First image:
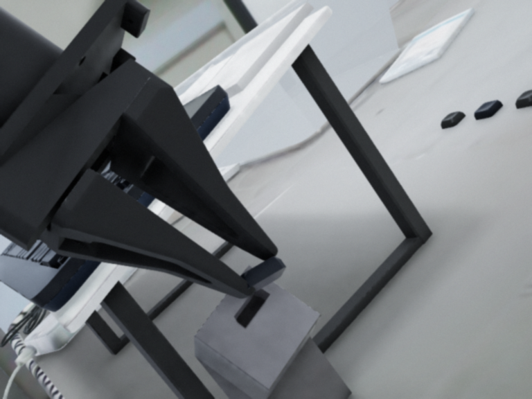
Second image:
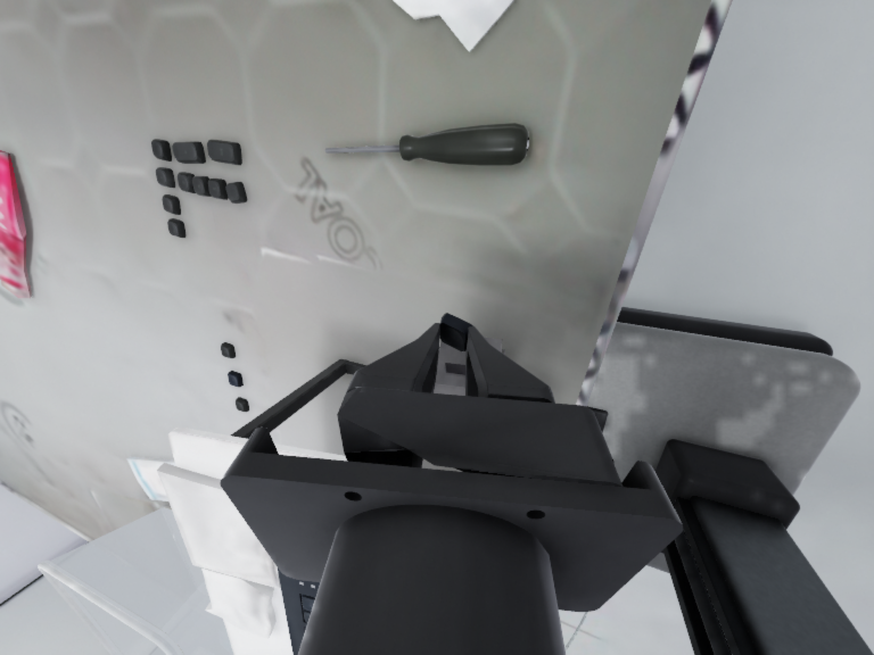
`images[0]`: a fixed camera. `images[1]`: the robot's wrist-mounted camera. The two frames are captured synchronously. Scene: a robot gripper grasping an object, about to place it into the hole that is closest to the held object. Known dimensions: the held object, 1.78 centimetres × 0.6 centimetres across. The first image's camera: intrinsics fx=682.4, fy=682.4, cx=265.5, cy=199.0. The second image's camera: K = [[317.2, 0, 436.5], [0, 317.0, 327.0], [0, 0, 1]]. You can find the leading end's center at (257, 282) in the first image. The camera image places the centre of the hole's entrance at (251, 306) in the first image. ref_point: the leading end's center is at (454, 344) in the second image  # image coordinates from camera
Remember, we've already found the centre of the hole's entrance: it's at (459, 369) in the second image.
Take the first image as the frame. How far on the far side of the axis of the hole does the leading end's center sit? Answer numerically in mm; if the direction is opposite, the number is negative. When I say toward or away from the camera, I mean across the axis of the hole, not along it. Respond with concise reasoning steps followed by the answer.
The first image: leading end at (257, 282), hole at (251, 306)
The second image: leading end at (454, 344), hole at (459, 369)
Let g be the gap along the axis, d the offset away from the first image's camera, and s the offset to the right in the first image
s ≈ 0.3 mm
In the first image it looks 9.9 mm out along the axis: 0.3 g + 0.95 d = 9.9
In the second image it looks 13.5 mm out along the axis: 0.5 g - 0.19 d + 0.84 s = 13.5
Solving: g = 27.2 mm, d = 1.8 mm
Answer: 1.8

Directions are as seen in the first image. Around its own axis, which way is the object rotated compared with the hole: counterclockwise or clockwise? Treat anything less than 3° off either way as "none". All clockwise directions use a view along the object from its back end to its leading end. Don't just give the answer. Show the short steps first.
Across its leading end, its midline runs from (253, 275) to (261, 288)
Matched to the hole, that would run from (251, 277) to (263, 286)
So it's rolled about 23° clockwise
Answer: clockwise

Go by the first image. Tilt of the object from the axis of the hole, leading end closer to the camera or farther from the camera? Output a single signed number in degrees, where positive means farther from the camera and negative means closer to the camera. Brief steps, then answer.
If it were straight, the object would be seen about 20° from end-on
It's seen about 14° from end-on
Its back end leans 20 - 14 = 6° closer to the camera, so its leading end points farther from the camera
Answer: 6

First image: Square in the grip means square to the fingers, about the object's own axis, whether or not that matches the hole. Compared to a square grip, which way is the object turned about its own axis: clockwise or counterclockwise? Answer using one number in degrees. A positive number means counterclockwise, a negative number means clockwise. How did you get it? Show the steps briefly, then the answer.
Across its leading end, its midline runs from (253, 275) to (261, 288)
Square in the fingers, that would run from (251, 278) to (264, 285)
So it's rolled about 29° clockwise
Answer: -29
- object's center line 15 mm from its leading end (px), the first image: (261, 273)
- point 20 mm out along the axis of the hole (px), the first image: (254, 291)
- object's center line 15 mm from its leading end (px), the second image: (455, 326)
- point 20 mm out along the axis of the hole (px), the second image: (458, 351)
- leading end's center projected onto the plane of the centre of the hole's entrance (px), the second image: (456, 369)
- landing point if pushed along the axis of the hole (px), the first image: (253, 302)

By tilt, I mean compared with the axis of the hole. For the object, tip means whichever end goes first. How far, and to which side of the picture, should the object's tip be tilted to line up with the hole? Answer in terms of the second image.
5° to the right

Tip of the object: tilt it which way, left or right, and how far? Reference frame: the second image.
5° to the right
